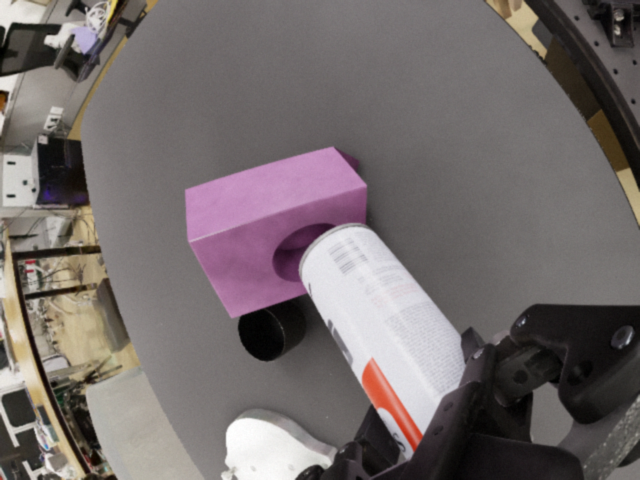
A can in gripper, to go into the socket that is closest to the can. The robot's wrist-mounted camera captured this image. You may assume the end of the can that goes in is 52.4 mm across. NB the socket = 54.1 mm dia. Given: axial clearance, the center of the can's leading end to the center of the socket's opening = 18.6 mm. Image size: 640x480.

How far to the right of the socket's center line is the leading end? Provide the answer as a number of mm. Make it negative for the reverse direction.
14.4
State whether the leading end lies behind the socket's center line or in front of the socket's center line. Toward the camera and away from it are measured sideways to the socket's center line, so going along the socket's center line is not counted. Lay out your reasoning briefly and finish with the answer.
Leading end at (338, 257), socket at (311, 255)
Gap along the axis ≈ 18.6 mm
Pushed straight in, it lands at (327, 236)
Its miss has a component of 9.0 px toward the viewer
Scale that way ≈ 1.0 px/mm
Offset = 9.0 / 1.0 = 9.0 mm
Answer: In front
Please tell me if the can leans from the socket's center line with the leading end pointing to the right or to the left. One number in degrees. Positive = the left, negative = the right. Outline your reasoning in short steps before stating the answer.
Leading end at (338, 257)
50 mm back along its center line: (382, 320)
If it were straight, that would be at (375, 324)
The difference has a component of 7.7 px to the right
At about 1.94 px/mm, that's 7.7 / 1.94 = 4.0 mm
Its back end leans asin(4.0 / 50) = 5° that way, so its leading end points to the left
Answer: 5
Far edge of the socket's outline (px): (323, 275)
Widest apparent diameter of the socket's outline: 81 px
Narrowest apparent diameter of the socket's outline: 52 px
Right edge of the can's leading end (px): (374, 235)
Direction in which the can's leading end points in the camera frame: [-0.42, -0.63, 0.65]
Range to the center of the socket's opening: 20.7 cm
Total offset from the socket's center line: 17.0 mm
